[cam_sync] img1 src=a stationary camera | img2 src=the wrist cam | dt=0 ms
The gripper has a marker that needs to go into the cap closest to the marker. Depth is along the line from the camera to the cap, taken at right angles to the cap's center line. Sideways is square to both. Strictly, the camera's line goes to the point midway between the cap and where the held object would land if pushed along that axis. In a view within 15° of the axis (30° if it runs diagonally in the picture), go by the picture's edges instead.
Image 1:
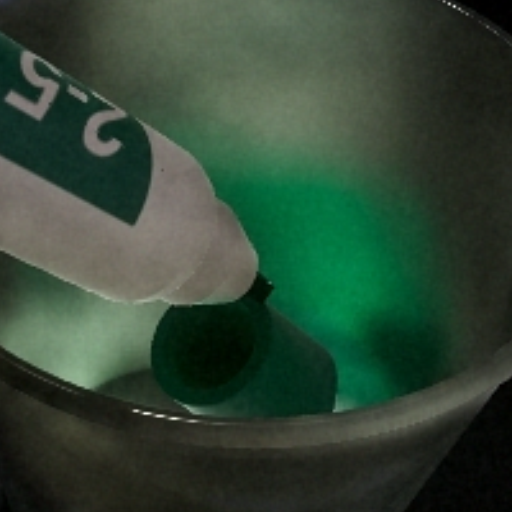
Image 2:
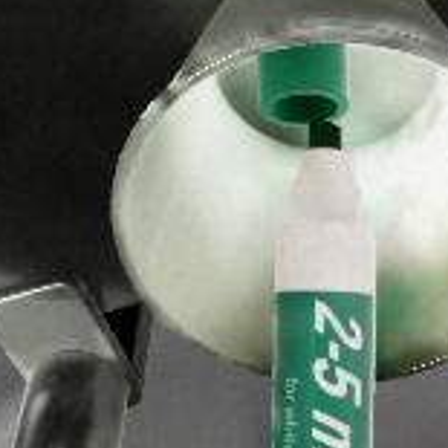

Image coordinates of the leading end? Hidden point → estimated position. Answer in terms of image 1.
(262, 288)
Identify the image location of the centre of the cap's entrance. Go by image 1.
(208, 342)
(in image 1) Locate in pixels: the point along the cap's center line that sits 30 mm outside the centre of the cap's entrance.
(80, 237)
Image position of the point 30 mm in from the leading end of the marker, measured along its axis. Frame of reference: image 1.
(86, 192)
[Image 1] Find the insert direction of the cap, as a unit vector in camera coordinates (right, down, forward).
[0.54, 0.30, 0.79]
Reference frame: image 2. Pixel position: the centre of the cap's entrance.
(304, 109)
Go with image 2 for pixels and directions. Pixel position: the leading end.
(321, 116)
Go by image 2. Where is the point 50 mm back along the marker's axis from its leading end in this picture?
(318, 407)
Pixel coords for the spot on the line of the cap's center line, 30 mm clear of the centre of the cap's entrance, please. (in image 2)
(314, 264)
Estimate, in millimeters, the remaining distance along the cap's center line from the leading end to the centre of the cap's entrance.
6.1 mm
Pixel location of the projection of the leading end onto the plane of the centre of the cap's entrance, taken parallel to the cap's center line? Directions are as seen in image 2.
(319, 85)
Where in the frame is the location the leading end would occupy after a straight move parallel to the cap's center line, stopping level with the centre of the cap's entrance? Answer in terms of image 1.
(282, 308)
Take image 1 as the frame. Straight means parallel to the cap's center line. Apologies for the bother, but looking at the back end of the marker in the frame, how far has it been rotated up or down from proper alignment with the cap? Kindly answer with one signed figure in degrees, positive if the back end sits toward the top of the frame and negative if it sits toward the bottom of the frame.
-10°
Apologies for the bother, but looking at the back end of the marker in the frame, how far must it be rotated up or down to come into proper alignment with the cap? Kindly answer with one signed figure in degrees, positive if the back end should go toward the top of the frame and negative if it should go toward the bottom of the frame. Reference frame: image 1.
+10°
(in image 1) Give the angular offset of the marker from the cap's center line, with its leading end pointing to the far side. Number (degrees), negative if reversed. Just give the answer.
-6
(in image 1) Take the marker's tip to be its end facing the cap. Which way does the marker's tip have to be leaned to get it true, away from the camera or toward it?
Away
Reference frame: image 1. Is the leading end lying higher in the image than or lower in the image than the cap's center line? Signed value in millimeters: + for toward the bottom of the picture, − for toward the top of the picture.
-8.8
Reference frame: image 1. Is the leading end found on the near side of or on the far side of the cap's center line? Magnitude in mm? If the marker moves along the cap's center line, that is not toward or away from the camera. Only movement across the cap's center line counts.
near side, 4.6 mm
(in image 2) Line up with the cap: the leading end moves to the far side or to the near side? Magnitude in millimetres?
far side, 9.5 mm
